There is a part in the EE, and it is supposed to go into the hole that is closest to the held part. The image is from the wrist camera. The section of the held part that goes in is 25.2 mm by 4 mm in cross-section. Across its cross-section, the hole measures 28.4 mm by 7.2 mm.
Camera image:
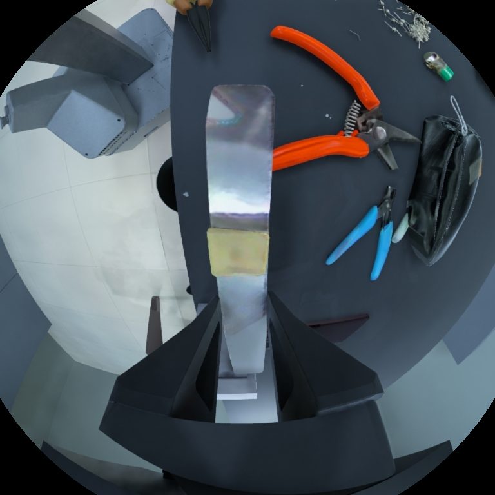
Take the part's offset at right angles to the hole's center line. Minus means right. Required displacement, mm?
14.8 mm
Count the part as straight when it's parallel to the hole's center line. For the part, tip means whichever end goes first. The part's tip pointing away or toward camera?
toward
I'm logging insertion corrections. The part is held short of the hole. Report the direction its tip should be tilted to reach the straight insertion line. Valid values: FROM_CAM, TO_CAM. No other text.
FROM_CAM
